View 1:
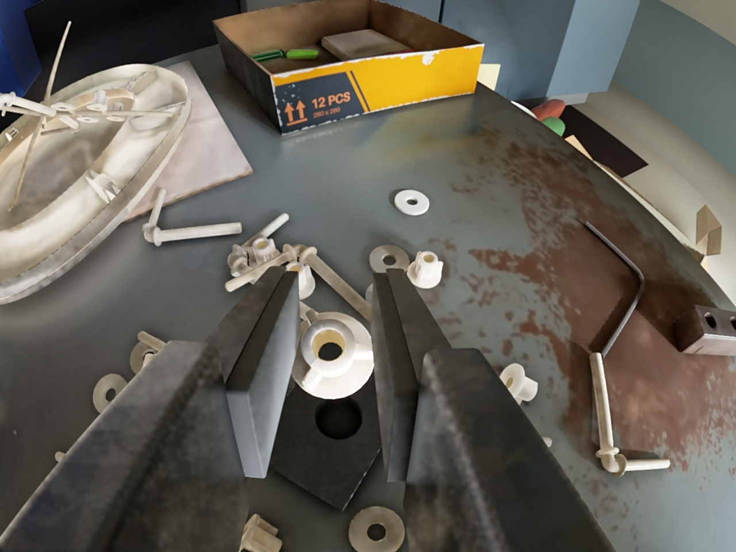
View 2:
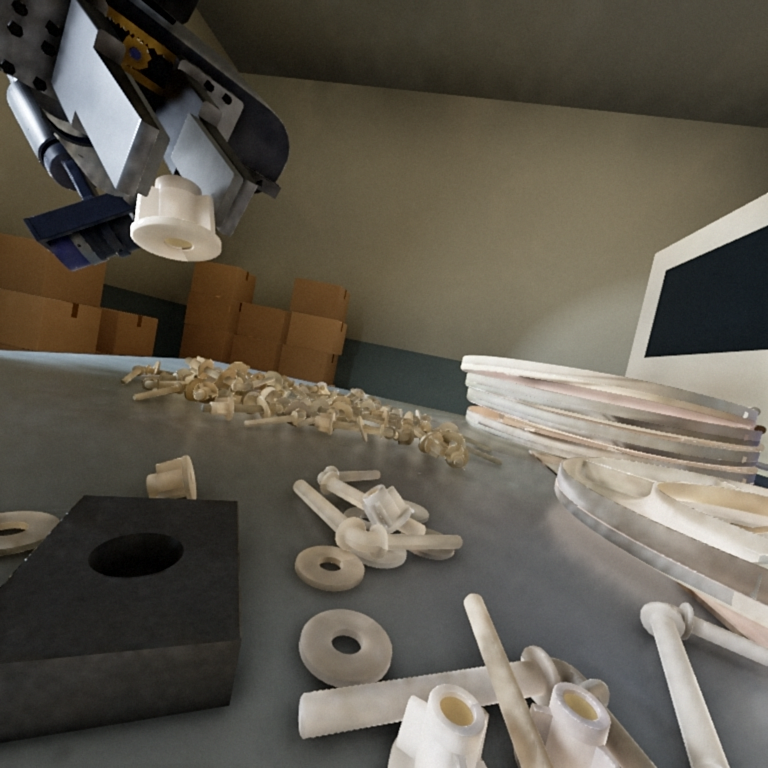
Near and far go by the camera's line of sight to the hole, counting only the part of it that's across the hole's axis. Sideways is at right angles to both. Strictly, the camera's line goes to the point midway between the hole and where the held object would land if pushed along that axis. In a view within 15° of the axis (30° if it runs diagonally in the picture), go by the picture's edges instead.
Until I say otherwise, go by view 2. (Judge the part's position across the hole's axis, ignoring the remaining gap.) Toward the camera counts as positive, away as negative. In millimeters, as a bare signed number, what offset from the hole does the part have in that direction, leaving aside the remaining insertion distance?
-7

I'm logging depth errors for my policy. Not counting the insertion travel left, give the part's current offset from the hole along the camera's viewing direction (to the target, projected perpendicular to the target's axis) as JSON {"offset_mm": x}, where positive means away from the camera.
{"offset_mm": 7}

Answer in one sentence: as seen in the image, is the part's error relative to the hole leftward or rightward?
Its error is leftward.

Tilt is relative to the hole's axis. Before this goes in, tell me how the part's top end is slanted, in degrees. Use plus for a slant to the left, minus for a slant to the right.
+7°

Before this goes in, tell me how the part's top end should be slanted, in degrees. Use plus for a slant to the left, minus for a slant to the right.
-7°

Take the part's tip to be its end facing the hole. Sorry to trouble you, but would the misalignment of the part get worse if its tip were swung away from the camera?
No

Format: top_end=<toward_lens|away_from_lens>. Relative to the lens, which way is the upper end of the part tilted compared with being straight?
top_end=away_from_lens
